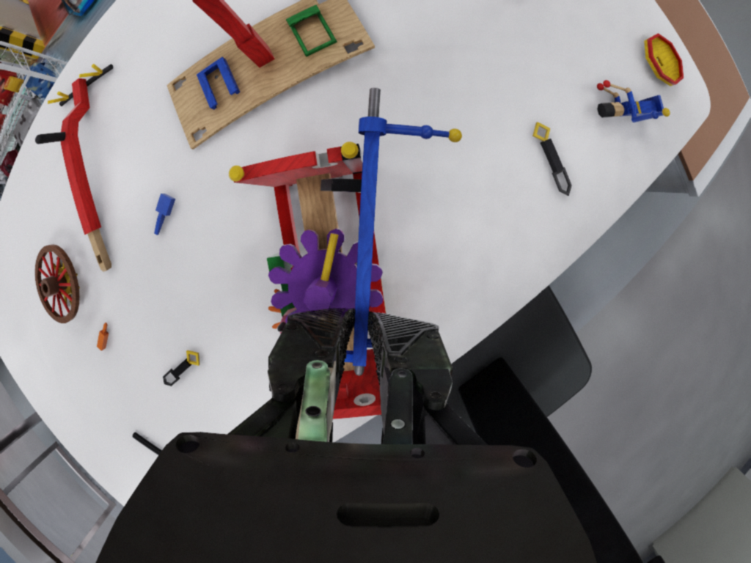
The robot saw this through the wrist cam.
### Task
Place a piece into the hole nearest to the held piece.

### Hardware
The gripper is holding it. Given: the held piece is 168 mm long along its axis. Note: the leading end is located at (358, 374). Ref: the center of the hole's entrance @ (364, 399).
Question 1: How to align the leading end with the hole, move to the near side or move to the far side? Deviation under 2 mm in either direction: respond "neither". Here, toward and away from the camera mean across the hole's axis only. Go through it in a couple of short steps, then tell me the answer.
Leading end at (358, 374), hole at (364, 399)
Gap along the axis ≈ 25.7 mm
Pushed straight in, it lands at (365, 407)
Its miss has a component of 7.2 px to the near side
Scale that way ≈ 0.83 px/mm
Offset = 7.2 / 0.83 = 8.7 mm
Answer: far side
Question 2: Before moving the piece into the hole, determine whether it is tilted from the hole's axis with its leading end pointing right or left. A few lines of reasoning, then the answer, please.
Leading end at (358, 374)
50 mm back along its center line: (362, 298)
If it were straight, that would be at (345, 298)
The difference has a component of 17.2 px right
At about 1.75 px/mm, that's 17.2 / 1.75 = 9.8 mm
Its rear end leans asin(9.8 / 50) = 11° that way, so its leading end points left
Answer: left
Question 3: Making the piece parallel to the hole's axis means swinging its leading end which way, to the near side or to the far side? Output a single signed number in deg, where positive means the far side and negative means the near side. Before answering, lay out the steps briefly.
If it were straight, the piece would be seen about 61° from end-on
It's seen about 59° from end-on
Its rear end leans 61 - 59 = 2° to the near side, so its leading end points to the far side
Answer: -2
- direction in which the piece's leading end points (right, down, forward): [-0.06, 0.97, 0.25]
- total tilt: 11°
